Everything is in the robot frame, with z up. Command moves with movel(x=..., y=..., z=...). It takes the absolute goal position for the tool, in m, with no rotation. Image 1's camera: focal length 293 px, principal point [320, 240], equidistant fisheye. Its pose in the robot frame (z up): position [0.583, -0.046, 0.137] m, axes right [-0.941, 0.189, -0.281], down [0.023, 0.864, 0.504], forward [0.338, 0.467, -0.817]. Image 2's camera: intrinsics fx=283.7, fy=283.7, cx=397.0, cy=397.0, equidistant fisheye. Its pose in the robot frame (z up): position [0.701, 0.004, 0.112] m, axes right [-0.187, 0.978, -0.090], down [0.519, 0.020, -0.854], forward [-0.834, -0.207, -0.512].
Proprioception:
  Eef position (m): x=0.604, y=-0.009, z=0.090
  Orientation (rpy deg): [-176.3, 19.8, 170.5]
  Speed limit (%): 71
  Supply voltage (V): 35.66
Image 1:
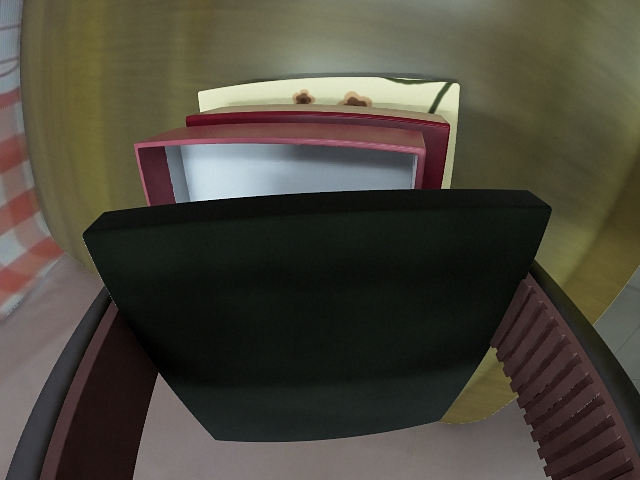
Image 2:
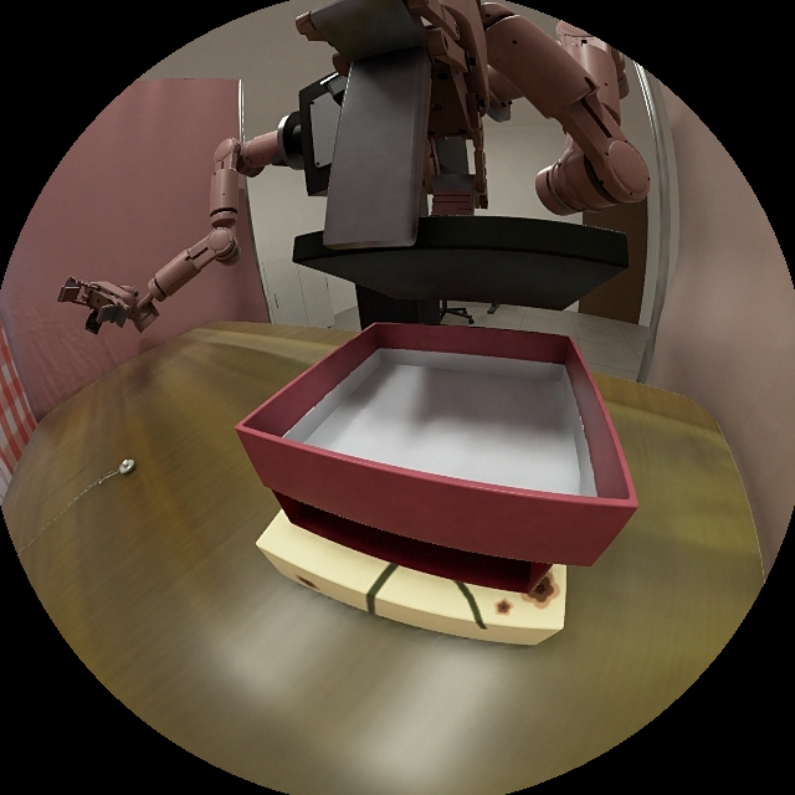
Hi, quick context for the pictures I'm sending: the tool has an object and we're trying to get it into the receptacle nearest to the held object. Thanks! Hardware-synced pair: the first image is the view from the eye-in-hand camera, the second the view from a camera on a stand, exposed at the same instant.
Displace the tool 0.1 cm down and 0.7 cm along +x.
movel(x=0.611, y=-0.009, z=0.089)
